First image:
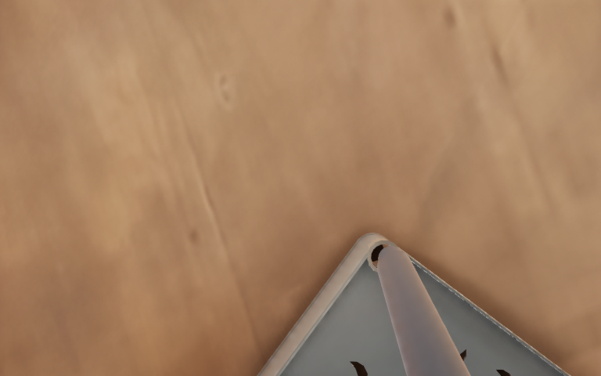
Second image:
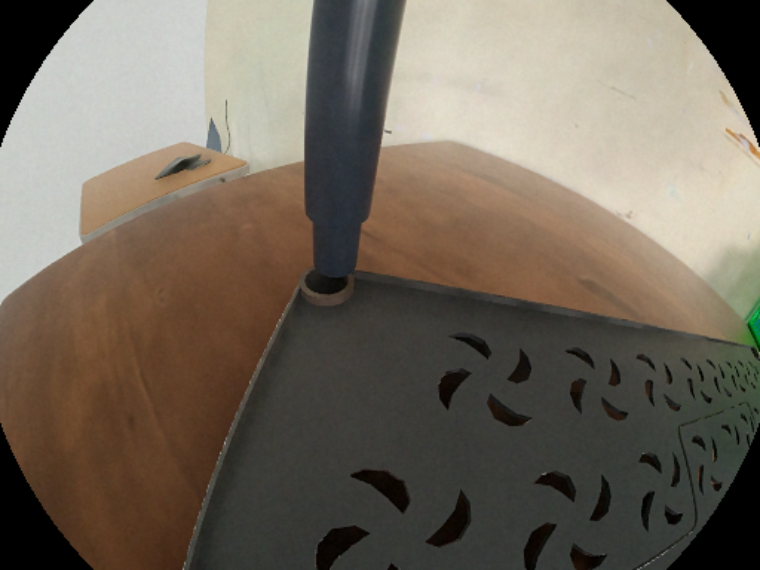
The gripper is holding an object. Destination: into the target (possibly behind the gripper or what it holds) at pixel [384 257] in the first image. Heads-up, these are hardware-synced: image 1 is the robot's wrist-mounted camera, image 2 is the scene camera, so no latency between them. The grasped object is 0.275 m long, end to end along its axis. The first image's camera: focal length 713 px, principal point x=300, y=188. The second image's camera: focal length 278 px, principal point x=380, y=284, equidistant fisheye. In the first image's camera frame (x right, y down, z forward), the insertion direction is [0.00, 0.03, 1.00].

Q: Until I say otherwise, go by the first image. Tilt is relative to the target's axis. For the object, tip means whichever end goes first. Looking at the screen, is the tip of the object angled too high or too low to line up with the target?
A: Too high

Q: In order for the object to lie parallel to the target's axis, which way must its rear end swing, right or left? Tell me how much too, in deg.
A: 2.5 degrees right

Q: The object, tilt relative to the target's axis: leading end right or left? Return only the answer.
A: Right

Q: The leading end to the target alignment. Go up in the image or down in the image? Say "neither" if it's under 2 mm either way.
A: neither

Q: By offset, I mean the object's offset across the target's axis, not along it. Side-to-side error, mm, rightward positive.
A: 2.5 mm
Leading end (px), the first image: x=391, y=258
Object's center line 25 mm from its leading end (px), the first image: x=395, y=270
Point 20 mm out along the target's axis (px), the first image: x=389, y=260
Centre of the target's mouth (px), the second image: x=326, y=279
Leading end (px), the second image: x=335, y=261
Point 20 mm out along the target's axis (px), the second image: x=326, y=219
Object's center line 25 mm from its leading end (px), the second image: x=339, y=183
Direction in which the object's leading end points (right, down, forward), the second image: [-0.14, 0.65, 0.75]
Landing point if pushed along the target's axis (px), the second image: x=334, y=278
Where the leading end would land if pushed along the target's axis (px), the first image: x=389, y=257

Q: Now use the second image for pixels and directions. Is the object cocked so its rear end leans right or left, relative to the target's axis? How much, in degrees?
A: 0.6 degrees right

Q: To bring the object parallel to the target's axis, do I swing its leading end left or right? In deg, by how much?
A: 0.6 degrees right
